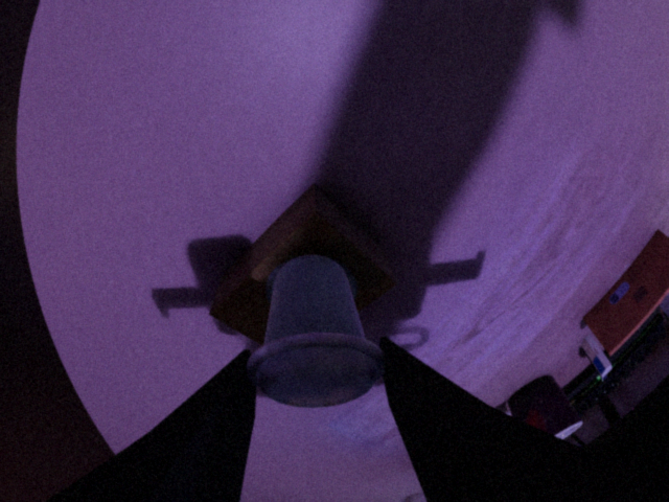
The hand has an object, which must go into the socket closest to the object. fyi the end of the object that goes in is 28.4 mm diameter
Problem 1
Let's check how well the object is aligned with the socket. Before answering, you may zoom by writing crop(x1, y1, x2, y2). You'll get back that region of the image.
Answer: crop(150, 110, 450, 410)
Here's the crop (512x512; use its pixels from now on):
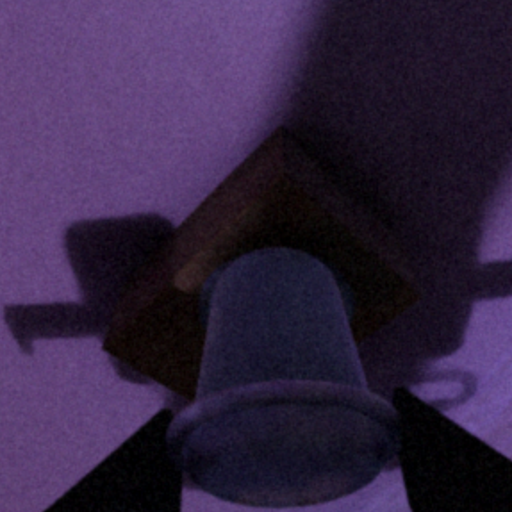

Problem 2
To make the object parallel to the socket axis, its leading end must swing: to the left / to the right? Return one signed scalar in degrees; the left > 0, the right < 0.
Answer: -1

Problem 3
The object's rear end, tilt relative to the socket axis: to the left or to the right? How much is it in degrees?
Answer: 1° right

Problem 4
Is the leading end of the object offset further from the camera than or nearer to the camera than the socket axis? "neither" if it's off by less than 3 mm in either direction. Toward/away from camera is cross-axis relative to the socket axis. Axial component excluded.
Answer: Nearer

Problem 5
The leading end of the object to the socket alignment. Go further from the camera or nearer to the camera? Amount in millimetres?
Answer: 11.6 mm further

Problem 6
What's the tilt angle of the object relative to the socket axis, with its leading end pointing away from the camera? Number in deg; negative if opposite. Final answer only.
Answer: -7
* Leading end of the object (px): [275, 288]
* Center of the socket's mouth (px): [276, 312]
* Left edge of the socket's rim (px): [209, 313]
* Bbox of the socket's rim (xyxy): [209, 256, 344, 358]
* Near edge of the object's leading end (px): [274, 243]
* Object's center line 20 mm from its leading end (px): [280, 368]
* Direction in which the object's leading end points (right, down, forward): [-0.09, -0.65, 0.76]
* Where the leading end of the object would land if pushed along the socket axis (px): [275, 272]
